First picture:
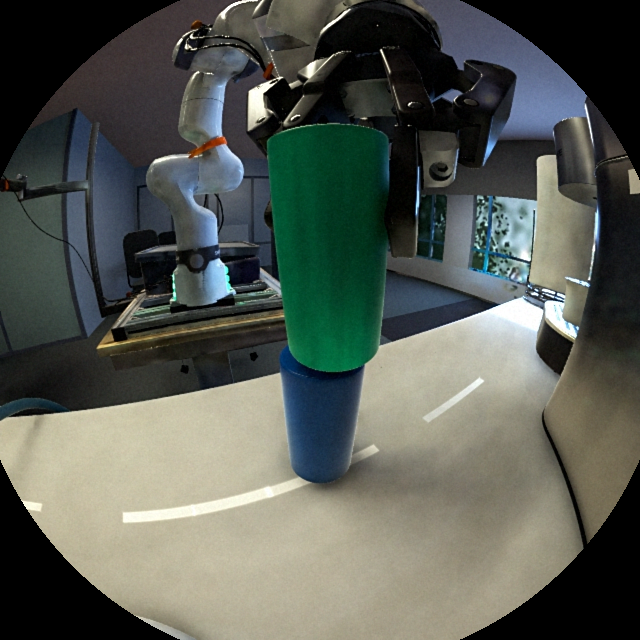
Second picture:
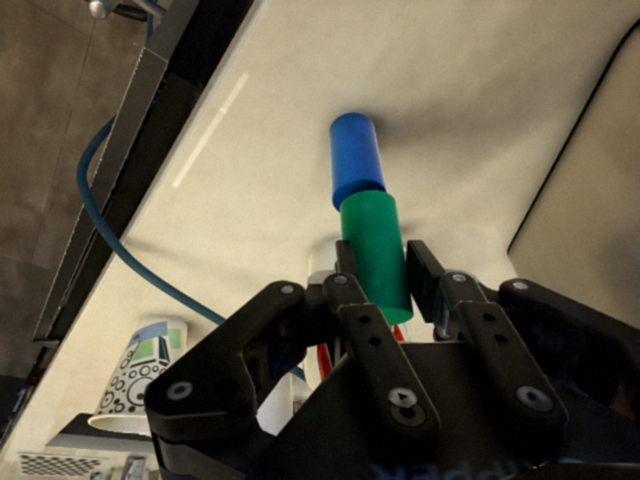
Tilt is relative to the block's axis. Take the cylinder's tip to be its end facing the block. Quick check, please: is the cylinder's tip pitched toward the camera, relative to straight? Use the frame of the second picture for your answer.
Yes
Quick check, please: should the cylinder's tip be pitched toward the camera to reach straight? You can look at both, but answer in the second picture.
No
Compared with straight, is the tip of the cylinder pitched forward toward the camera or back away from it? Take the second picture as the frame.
The tip is pitched forward toward the camera.
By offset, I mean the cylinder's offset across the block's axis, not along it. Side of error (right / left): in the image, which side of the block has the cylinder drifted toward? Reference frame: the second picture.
Right
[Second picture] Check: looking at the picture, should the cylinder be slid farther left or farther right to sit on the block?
Farther left
